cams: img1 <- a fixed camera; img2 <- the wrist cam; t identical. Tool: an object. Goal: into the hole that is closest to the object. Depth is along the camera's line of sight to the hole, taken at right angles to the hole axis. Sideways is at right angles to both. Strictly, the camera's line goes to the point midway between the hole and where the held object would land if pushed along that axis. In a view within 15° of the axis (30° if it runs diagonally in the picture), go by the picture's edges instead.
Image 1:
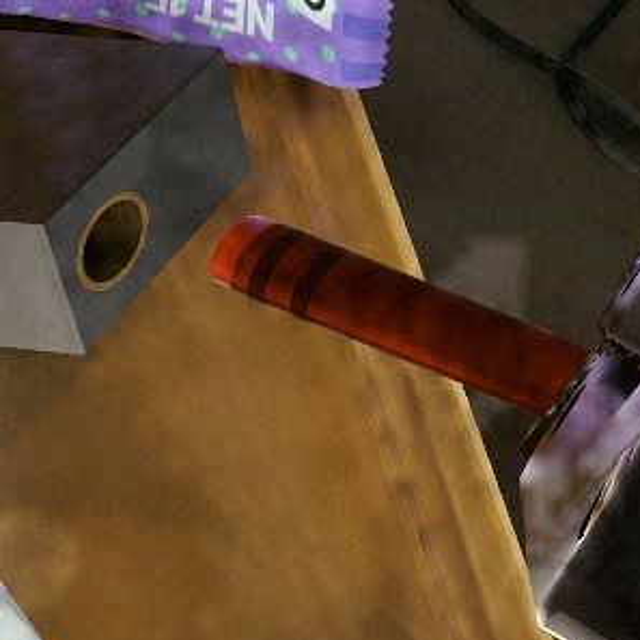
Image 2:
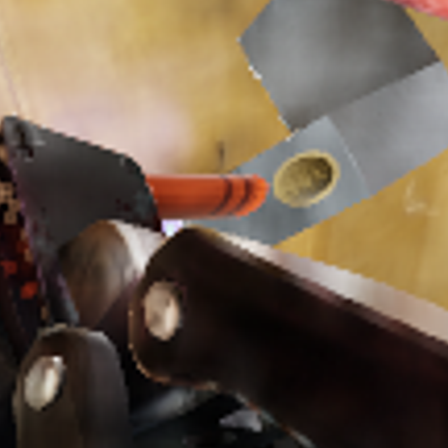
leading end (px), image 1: (233,247)
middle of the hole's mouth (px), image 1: (113,241)
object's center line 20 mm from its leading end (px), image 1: (393,311)
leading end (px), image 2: (244,196)
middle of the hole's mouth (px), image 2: (305,178)
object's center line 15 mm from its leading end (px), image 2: (189,197)
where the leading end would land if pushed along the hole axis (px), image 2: (279,177)
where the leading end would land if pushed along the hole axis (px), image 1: (140,238)
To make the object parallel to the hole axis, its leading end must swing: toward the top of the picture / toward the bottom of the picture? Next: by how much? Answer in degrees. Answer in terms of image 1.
down, 16°
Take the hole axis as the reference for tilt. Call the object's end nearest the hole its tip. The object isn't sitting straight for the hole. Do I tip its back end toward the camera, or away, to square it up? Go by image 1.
Toward
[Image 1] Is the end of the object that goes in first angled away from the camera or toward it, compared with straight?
toward
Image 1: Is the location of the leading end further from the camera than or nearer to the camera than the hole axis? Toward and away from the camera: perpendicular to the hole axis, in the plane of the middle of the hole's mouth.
further
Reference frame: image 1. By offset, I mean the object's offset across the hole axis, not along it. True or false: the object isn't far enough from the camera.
False
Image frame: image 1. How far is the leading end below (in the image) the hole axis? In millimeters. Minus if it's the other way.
-0.6
